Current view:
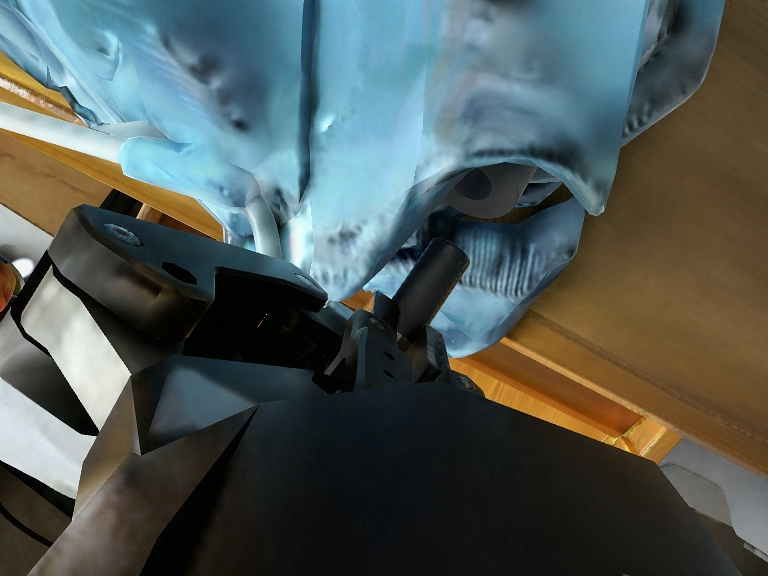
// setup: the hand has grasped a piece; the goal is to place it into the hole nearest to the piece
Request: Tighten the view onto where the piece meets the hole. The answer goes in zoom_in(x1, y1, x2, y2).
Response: zoom_in(280, 110, 570, 400)
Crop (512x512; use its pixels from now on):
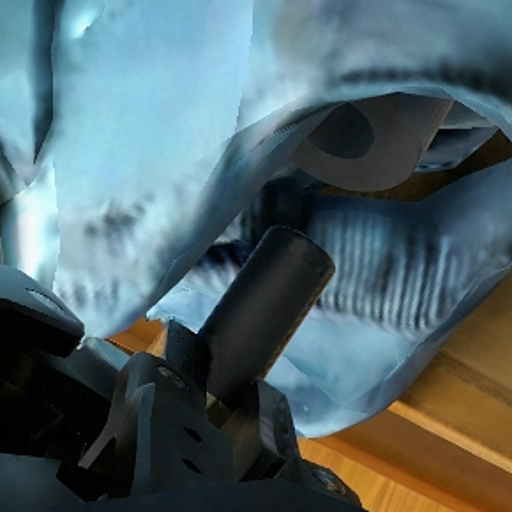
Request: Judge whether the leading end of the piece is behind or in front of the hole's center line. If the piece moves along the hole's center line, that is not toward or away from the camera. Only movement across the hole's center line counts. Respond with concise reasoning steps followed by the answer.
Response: Leading end at (304, 247), hole at (334, 127)
Gap along the axis ≈ 28.4 mm
Pushed straight in, it lands at (370, 138)
Its miss has a component of 9.0 px toward the viewer
Scale that way ≈ 3.5 px/mm
Offset = 9.0 / 3.5 = 2.6 mm
So: in front
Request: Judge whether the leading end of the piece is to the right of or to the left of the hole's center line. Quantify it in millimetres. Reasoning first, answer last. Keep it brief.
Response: Leading end at (304, 247), hole at (334, 127)
Gap along the axis ≈ 28.4 mm
Pushed straight in, it lands at (370, 138)
Its miss has a component of 36.4 px to the right
Scale that way ≈ 5.34 px/mm
Offset = 36.4 / 5.34 = 6.8 mm
So: 6.8 mm right
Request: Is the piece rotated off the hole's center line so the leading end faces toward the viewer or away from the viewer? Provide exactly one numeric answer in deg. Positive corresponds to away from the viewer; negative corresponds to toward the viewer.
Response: -15
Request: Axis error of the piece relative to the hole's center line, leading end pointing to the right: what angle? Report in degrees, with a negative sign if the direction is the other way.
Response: 2
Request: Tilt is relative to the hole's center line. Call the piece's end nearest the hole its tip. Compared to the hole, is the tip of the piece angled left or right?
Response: Right.
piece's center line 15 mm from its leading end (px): (257, 316)
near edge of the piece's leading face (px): (311, 236)
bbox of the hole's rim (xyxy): [296, 94, 374, 158]
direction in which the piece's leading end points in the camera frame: [0.56, -0.80, 0.21]
